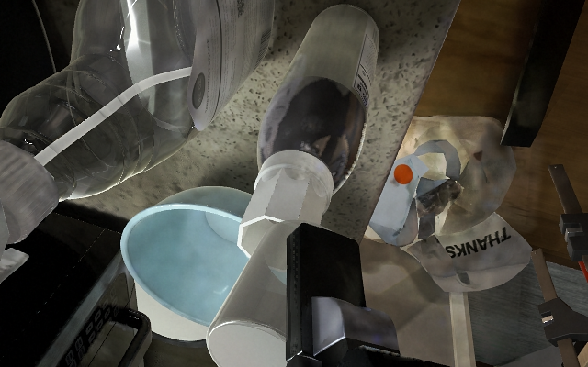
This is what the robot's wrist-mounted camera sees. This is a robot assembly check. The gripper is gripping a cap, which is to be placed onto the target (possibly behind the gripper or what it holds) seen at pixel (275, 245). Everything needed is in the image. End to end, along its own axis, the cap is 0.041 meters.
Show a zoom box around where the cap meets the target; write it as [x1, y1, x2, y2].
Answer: [200, 57, 510, 367]
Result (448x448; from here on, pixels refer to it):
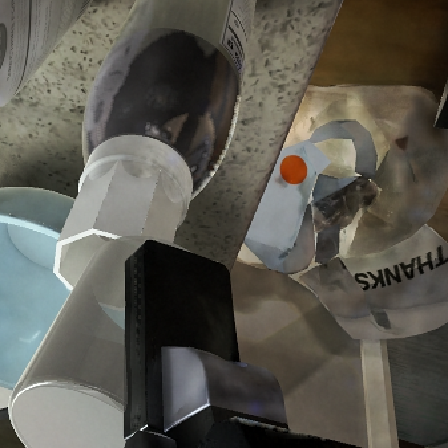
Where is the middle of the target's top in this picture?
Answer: [108, 272]
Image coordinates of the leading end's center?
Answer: [156, 296]
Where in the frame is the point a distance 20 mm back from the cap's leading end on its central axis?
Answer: [125, 359]
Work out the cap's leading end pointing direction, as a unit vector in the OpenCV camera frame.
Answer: [0.34, -0.53, 0.78]
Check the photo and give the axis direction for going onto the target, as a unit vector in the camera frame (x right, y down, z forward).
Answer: [0.21, -0.62, 0.75]
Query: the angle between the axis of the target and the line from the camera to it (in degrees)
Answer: 50
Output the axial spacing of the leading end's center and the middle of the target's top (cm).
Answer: 0.7
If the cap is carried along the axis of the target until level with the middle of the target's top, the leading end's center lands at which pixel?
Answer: [161, 273]
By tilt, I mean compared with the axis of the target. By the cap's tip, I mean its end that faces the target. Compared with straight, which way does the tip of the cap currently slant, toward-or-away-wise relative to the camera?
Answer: Away from the camera
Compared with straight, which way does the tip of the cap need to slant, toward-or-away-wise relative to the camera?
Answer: Toward the camera
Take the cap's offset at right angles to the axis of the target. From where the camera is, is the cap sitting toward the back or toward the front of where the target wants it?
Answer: front
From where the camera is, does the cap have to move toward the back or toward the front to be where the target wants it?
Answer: back
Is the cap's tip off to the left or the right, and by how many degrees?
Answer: The right, 9°
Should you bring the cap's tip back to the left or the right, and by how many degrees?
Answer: The left, 9°
